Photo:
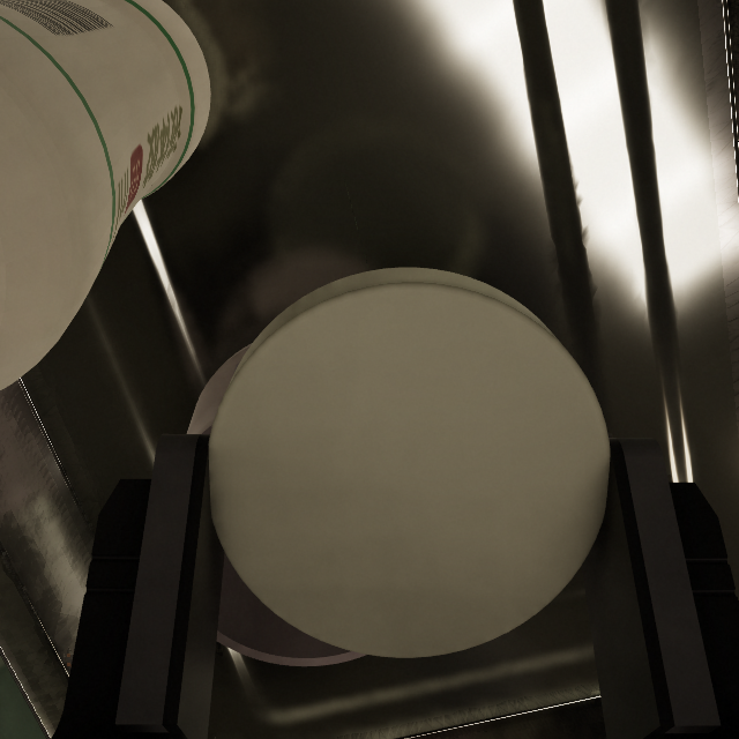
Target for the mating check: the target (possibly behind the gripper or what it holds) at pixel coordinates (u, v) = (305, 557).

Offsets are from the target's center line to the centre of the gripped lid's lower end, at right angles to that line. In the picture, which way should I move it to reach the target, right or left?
left
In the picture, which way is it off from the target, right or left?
right
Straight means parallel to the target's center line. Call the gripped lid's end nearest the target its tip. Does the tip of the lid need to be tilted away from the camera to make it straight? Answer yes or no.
no
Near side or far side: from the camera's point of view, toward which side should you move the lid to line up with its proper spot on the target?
Far side
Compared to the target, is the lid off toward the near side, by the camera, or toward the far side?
Toward the near side, 23.3 mm.
